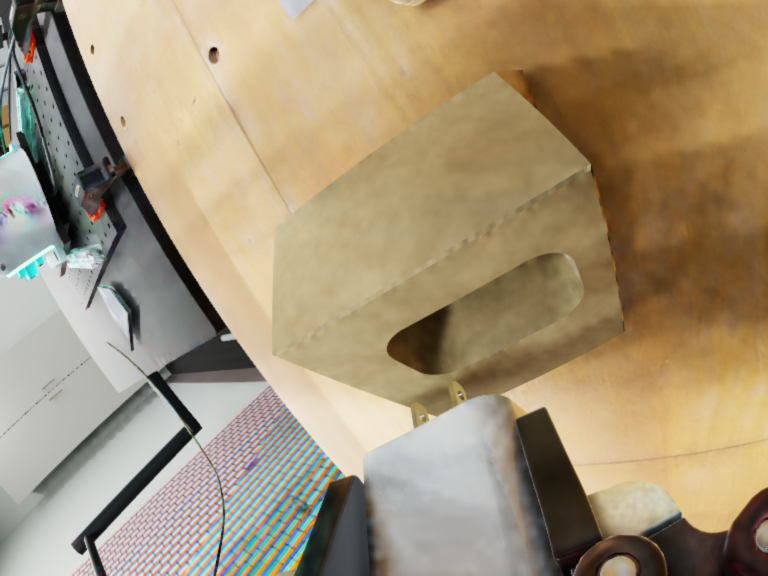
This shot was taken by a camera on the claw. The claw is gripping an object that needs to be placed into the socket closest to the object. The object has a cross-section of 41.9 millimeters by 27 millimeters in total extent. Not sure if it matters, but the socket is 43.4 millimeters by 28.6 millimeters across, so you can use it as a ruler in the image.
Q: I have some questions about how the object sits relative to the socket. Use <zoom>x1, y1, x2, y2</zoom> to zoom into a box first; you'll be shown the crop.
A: <zoom>250, 136, 690, 576</zoom>
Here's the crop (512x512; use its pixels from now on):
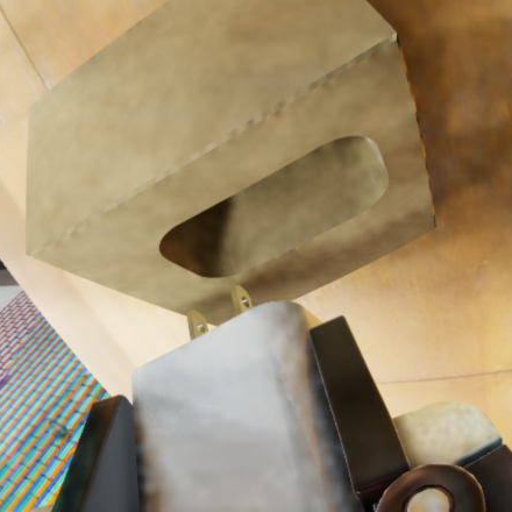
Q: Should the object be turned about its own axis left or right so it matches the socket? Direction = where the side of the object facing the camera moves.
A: right
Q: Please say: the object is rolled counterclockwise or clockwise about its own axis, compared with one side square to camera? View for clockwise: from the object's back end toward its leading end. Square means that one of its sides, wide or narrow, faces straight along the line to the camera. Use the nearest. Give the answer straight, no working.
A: counterclockwise
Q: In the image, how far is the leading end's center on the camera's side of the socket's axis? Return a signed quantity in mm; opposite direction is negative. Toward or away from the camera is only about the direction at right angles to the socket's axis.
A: -26.5
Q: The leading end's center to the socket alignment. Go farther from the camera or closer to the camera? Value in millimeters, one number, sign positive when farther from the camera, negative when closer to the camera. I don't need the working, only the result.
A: -26.5
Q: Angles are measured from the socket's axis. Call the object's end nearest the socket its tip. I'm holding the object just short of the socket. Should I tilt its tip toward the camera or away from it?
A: Toward the camera.
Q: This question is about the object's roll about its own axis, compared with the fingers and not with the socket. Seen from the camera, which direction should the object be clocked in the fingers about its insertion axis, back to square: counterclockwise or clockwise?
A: clockwise
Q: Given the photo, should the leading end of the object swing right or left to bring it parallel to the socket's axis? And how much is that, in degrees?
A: 0°
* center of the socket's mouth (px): (279, 219)
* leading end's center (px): (216, 301)
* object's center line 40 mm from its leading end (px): (251, 464)
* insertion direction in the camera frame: [-0.17, -0.77, 0.62]
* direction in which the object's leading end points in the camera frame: [-0.08, -0.60, 0.80]
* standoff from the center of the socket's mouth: 1.5 mm
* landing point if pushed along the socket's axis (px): (215, 295)
